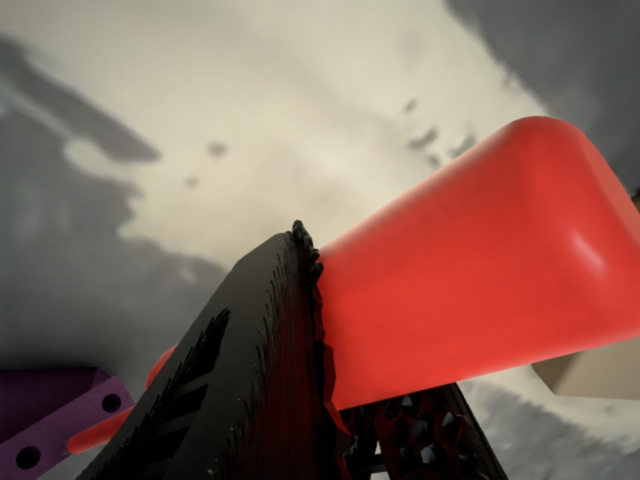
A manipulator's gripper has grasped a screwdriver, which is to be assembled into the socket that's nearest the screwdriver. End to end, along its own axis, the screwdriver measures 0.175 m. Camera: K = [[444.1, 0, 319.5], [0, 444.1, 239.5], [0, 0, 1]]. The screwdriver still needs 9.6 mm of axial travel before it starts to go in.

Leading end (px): (63,450)
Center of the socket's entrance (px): (28,457)
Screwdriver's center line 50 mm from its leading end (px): (121,424)
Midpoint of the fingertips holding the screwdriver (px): (329,280)
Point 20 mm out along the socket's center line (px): (43,449)
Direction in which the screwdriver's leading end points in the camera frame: [-0.67, 0.43, 0.61]
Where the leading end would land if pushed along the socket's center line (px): (55,453)

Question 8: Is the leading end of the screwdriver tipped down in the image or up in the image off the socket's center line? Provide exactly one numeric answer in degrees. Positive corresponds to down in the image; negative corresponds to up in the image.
0

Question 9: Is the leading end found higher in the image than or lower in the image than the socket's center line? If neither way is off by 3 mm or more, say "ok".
ok

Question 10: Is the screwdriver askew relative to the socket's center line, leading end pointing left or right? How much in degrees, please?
Left, 1°

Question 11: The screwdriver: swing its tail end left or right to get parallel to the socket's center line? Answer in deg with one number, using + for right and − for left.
-1

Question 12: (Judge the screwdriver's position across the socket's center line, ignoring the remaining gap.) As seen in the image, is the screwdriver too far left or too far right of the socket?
Too far right

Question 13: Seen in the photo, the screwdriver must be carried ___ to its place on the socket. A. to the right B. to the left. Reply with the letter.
B
